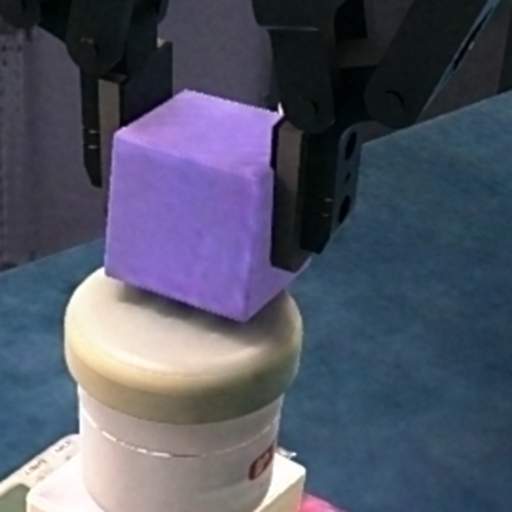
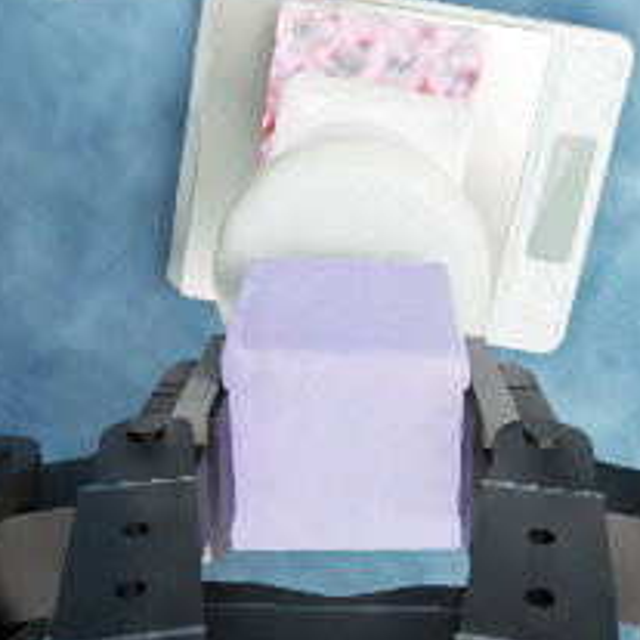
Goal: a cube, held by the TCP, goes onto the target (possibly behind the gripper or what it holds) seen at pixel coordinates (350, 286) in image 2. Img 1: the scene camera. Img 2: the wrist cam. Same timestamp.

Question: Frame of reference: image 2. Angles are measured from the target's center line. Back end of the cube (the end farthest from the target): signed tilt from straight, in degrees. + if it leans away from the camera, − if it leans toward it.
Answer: 6°
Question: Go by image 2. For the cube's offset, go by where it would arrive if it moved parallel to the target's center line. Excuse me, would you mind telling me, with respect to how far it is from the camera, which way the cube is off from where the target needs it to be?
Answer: Too far from the camera
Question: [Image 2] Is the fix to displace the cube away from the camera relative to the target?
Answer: No
